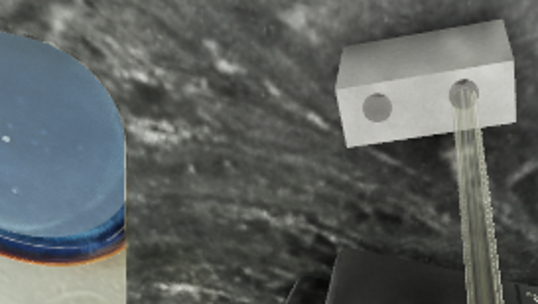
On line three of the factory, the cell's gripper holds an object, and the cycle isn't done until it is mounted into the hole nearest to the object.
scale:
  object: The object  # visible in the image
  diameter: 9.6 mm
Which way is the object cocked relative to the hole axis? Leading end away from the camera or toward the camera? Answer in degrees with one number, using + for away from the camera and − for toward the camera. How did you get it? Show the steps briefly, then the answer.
Leading end at [464, 99]
50 mm back along its center line: [471, 171]
If it were straight, that would be at [472, 159]
The difference has a component of 11.6 px away from the camera
At about 2.71 px/mm, that's 11.6 / 2.71 = 4.3 mm
Its back end leans asin(4.3 / 50) = 5° that way, so its leading end points toward the camera
Answer: -5

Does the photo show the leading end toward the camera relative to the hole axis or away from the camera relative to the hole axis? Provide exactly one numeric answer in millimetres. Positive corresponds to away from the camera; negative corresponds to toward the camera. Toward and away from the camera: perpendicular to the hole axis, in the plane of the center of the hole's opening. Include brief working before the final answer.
Leading end at [464, 99], hole at [463, 94]
Gap along the axis ≈ 15.9 mm
Pushed straight in, it lands at [462, 83]
Its miss has a component of 11.5 px toward the camera
Scale that way ≈ 2.44 px/mm
Offset = 11.5 / 2.44 = 4.7 mm
Answer: -4.7
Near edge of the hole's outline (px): [461, 79]
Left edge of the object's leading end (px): [451, 101]
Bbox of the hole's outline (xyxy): [448, 79, 479, 109]
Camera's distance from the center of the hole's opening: 31.7 cm
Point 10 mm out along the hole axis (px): [465, 104]
